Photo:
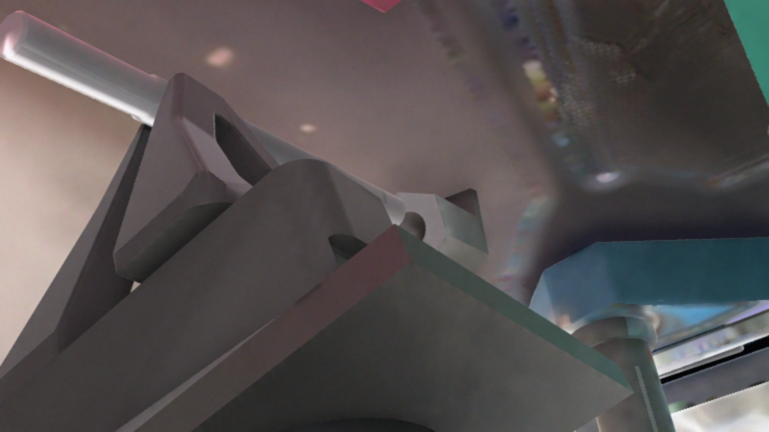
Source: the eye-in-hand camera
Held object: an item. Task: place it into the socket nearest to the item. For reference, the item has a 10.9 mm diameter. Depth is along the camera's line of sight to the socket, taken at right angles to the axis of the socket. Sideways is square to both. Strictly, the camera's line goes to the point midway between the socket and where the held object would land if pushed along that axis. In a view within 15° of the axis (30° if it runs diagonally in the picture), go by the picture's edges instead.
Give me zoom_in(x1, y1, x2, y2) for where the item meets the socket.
zoom_in(340, 160, 510, 330)
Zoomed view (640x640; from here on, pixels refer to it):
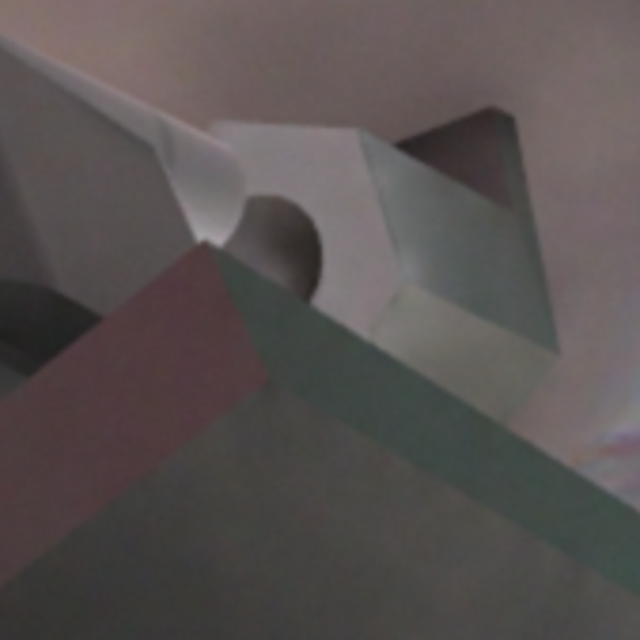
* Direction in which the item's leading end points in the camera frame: [0.53, 0.24, 0.81]
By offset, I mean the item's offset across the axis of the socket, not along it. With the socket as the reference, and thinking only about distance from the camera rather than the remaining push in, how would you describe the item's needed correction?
Further from the camera
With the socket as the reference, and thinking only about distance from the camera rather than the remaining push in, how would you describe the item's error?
Closer to the camera than the target
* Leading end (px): (195, 201)
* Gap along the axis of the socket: 23.7 mm
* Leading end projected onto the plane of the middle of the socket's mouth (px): (332, 265)
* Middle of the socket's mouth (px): (255, 268)
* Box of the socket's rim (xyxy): [189, 194, 323, 343]
